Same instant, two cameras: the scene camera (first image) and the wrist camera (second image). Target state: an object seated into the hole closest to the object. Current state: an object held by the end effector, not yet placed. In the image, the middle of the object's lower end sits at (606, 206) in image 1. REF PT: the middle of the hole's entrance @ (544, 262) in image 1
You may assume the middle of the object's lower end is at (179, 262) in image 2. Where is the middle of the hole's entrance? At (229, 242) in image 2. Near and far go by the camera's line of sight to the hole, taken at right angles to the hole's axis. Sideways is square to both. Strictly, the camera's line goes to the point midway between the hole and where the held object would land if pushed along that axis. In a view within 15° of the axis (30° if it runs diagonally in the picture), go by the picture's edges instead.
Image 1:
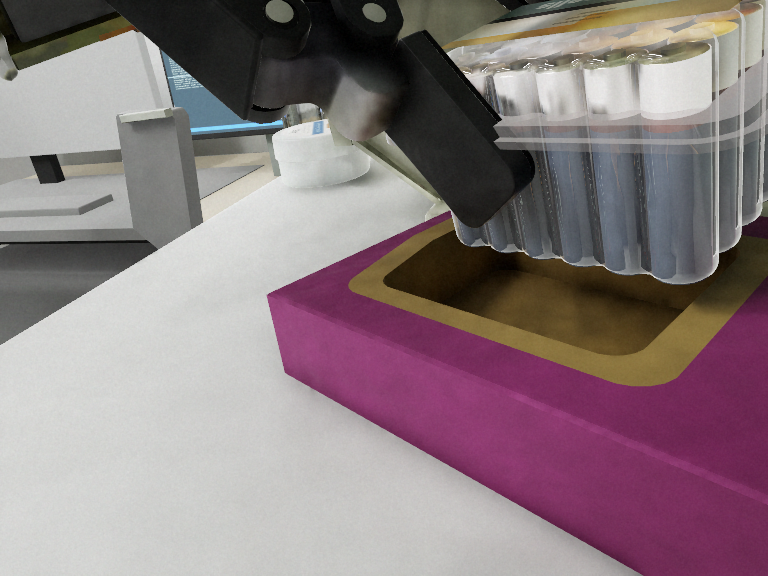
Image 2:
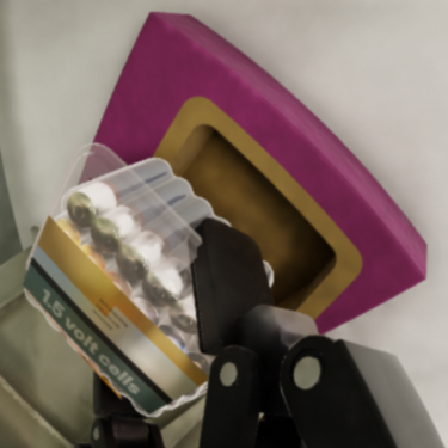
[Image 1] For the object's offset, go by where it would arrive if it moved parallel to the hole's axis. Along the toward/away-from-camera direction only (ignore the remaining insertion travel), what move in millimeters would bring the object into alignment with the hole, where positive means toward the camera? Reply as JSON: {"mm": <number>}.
{"mm": 9.6}

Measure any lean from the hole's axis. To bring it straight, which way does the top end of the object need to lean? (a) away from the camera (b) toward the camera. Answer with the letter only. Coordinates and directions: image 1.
a

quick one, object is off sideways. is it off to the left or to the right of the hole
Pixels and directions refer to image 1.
to the right
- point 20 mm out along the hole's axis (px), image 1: (543, 182)
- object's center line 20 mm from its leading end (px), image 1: (598, 126)
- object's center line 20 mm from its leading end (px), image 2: (152, 287)
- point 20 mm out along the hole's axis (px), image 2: (200, 270)
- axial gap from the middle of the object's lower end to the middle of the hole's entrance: 10.7 mm
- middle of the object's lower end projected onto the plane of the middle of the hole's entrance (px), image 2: (195, 248)
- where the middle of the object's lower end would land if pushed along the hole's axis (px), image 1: (605, 247)
